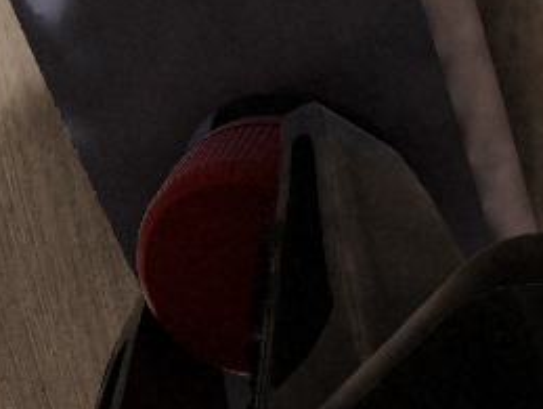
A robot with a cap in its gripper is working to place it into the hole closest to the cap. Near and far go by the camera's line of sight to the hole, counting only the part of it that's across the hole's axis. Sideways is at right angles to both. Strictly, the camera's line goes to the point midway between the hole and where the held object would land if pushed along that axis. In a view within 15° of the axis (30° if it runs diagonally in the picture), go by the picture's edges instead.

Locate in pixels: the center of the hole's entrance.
(302, 209)
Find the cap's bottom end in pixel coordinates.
(278, 223)
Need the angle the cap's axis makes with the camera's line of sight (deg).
29
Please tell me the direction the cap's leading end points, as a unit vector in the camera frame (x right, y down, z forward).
[0.18, -0.38, 0.91]
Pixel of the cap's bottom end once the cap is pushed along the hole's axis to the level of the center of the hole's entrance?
(290, 203)
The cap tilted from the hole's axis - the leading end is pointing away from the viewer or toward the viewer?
away
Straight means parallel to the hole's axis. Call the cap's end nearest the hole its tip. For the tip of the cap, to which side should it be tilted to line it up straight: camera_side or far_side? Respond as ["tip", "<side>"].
["tip", "camera_side"]
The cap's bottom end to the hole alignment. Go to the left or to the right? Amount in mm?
1.8 mm right
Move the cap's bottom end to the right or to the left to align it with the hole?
right
